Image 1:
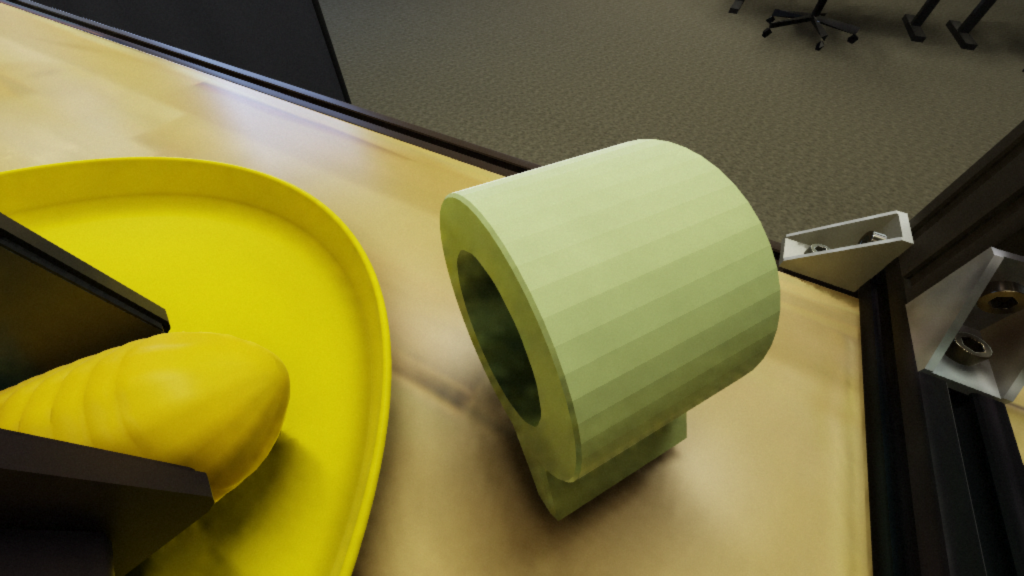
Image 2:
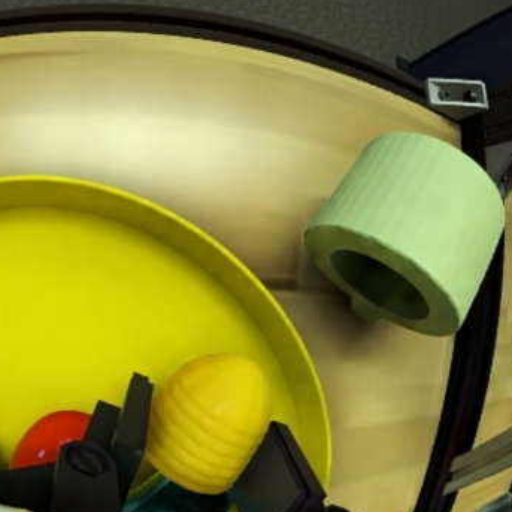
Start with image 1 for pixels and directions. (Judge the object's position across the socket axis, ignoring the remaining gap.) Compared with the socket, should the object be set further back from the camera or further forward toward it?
Further forward
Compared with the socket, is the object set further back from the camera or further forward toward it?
Further back
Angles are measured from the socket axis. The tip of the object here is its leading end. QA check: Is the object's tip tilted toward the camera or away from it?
The tip is tilted 7° toward the camera.
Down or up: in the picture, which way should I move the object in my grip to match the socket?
down
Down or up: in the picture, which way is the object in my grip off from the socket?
up
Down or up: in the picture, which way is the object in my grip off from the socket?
up
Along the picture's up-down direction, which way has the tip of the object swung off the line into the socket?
Upward
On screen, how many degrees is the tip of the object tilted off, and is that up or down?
7°, up
